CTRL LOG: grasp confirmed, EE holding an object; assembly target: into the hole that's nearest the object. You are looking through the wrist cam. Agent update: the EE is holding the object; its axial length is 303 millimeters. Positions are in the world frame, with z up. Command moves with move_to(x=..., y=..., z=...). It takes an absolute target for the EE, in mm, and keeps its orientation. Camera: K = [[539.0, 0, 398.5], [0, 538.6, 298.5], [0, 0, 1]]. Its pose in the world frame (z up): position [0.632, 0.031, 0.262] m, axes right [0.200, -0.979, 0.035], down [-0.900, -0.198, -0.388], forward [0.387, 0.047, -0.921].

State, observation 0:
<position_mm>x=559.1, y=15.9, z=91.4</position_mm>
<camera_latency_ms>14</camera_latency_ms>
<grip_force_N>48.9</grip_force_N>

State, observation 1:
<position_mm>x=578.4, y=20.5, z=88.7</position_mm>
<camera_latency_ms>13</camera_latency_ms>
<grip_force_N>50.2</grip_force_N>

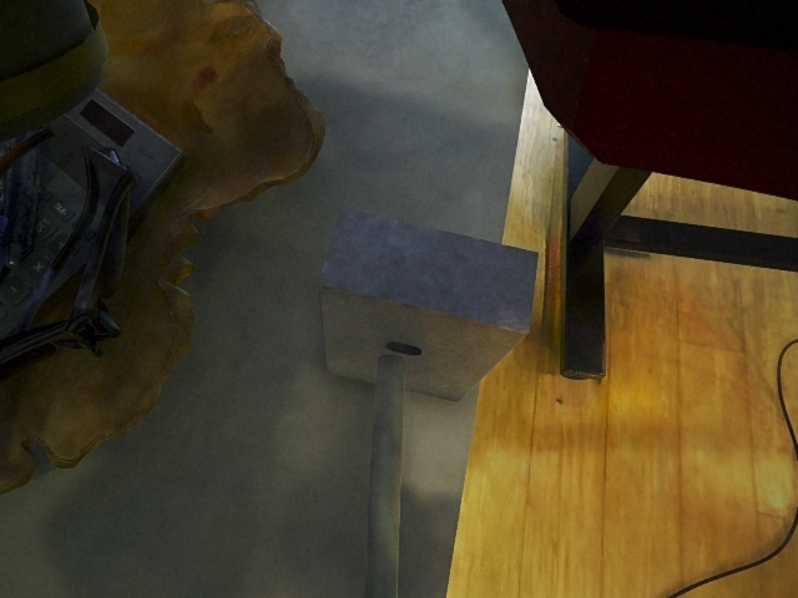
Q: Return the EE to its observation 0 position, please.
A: move_to(x=559.1, y=15.9, z=91.4)
